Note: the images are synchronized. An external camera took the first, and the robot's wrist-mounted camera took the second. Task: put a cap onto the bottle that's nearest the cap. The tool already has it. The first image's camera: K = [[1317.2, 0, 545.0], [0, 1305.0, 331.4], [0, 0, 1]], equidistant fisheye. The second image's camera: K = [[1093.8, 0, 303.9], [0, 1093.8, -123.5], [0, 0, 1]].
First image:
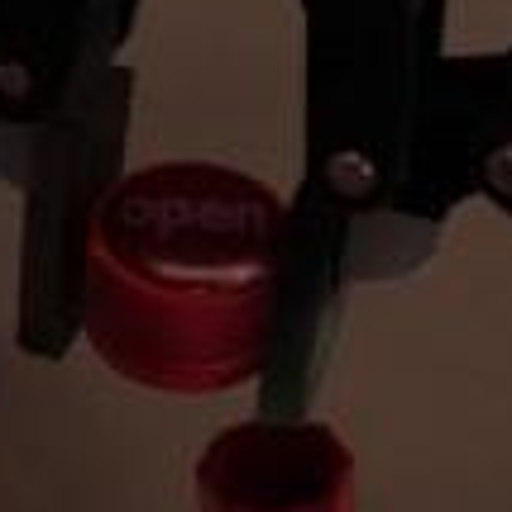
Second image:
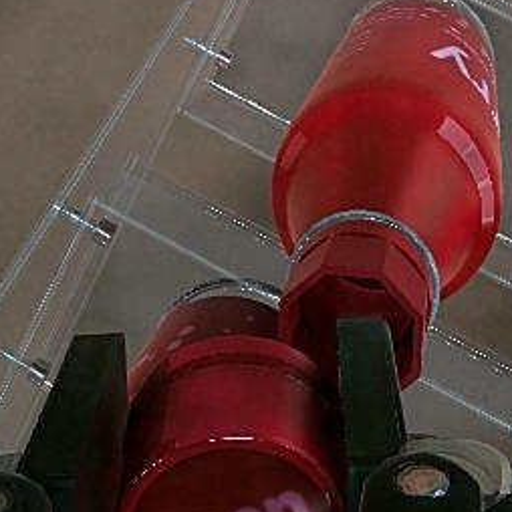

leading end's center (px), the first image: (186, 313)
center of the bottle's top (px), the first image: (274, 464)
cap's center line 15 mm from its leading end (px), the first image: (192, 236)
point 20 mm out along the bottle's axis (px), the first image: (268, 359)
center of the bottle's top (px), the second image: (349, 338)
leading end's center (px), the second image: (237, 433)
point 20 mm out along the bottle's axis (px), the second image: (331, 408)
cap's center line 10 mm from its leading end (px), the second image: (234, 490)
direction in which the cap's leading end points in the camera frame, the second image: [-0.03, -0.21, 0.98]
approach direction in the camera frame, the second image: [0.16, -0.06, 0.99]
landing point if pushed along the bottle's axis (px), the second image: (274, 338)
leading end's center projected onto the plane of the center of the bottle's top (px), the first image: (200, 454)
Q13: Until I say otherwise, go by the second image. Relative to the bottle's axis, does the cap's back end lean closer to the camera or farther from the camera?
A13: farther
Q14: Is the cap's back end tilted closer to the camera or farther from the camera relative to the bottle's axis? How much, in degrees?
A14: farther, 5°
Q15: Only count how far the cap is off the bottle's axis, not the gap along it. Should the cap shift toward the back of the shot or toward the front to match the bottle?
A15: Toward the front
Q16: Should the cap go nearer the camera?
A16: Yes
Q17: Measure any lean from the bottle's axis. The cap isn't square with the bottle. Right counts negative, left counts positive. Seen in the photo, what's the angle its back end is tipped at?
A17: -13°
